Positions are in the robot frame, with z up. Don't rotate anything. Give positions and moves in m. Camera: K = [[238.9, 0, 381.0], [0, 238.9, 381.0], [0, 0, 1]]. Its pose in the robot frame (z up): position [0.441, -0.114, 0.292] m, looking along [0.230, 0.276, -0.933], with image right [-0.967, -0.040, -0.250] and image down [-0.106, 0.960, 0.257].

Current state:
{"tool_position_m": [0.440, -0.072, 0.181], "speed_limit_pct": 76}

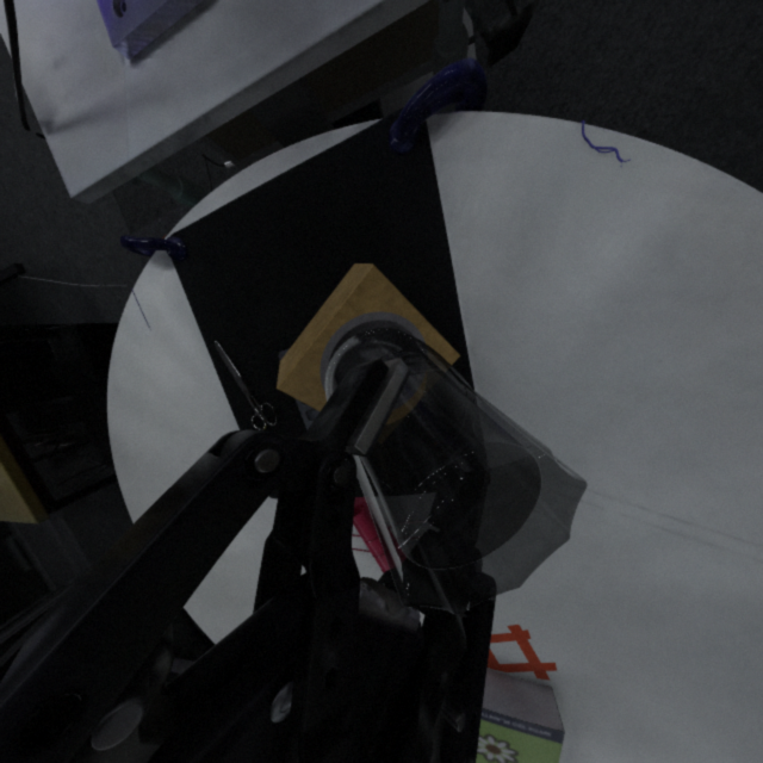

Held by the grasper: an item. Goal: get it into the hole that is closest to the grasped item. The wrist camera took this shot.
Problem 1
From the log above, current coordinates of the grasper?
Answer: [0.440, -0.072, 0.181]

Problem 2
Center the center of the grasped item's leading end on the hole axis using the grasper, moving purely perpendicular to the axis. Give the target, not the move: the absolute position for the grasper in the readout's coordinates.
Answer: [0.435, -0.071, 0.178]

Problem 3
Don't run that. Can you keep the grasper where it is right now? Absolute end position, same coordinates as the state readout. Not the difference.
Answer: [0.440, -0.072, 0.181]
